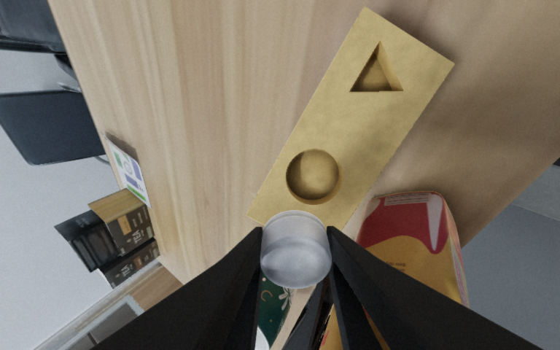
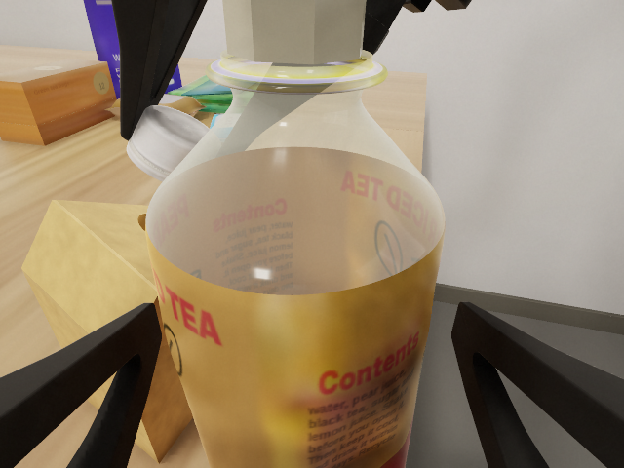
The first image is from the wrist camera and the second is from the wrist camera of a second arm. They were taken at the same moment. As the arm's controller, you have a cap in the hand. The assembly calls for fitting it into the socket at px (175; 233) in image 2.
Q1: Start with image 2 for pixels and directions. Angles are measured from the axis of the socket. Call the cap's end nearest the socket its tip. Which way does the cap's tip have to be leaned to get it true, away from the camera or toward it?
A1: Toward
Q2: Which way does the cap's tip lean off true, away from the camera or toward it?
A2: Away
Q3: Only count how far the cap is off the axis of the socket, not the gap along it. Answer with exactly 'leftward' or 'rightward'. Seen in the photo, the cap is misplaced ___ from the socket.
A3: leftward
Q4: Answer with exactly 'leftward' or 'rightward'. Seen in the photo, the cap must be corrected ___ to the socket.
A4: rightward
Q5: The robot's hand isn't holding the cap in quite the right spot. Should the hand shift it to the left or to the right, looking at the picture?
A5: It should shift it to the right.
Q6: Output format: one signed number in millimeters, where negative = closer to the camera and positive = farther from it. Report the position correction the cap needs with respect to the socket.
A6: 20.5
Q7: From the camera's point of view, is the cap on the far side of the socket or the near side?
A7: The near side
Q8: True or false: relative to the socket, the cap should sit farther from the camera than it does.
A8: True
